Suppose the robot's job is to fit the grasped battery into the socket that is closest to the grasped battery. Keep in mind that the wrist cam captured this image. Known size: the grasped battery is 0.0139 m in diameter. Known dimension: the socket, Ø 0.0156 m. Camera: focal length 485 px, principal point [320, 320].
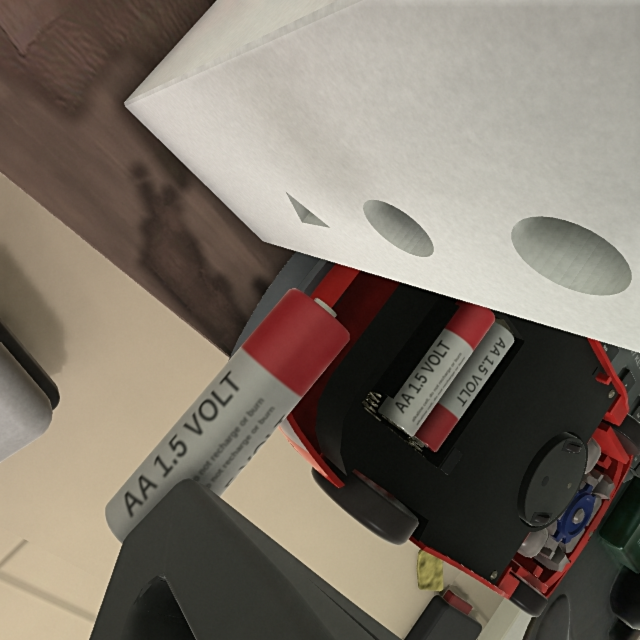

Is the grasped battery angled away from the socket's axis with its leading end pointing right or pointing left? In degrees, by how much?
right, 2.6°
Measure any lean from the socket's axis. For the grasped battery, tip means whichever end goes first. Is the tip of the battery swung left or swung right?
It's swung right.
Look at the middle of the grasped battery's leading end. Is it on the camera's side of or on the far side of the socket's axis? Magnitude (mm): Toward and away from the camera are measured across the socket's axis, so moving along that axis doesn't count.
camera's side, 0.3 mm
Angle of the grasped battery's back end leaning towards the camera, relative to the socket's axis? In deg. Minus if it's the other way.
-2.7
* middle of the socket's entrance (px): [397, 229]
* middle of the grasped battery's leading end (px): [326, 306]
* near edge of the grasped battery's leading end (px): [328, 302]
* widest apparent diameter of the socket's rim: 85 px
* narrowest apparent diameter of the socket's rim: 33 px
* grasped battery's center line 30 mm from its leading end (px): [215, 438]
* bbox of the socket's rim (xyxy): [363, 199, 433, 256]
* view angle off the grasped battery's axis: 82.9°
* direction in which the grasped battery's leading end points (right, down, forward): [0.64, -0.76, 0.09]
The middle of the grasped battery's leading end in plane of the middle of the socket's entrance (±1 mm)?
no
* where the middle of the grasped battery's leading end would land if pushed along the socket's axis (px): [389, 222]
